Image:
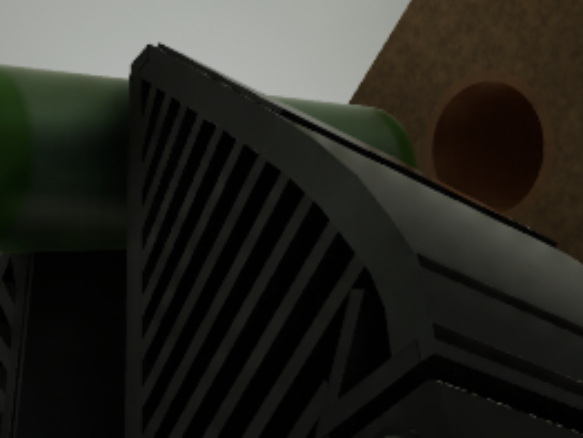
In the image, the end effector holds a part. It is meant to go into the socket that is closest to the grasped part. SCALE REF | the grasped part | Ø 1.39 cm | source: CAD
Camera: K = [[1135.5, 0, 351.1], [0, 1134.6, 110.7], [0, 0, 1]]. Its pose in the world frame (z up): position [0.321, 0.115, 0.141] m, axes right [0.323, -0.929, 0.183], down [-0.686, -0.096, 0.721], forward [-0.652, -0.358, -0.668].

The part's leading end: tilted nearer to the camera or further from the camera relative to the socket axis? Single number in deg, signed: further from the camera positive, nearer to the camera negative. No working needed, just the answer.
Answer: 2.0
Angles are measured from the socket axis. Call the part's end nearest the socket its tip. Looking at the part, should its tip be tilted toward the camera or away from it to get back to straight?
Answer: toward
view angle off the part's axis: 38.7 deg
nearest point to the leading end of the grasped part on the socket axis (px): (396, 140)
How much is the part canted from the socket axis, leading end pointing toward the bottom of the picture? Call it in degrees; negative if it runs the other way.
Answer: -0.2
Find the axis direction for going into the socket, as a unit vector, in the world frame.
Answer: [-0.32, -0.89, -0.32]
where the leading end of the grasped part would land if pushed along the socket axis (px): (459, 178)
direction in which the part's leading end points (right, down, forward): [0.64, 0.07, 0.77]
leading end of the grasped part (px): (368, 174)
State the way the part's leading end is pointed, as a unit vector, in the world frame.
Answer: [-0.34, -0.87, -0.35]
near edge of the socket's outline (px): (543, 151)
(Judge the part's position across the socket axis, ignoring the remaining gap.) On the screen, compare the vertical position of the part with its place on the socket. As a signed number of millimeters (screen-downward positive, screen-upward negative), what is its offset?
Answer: +4 mm
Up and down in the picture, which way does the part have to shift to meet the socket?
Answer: Up
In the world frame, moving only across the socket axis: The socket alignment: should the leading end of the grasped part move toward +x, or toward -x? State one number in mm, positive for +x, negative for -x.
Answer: 5
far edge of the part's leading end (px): (318, 169)
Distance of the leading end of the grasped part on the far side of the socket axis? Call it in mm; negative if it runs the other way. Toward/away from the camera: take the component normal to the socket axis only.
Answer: 3
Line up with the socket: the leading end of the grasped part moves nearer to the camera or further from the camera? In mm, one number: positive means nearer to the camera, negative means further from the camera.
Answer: 3
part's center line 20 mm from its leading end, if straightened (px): (225, 166)
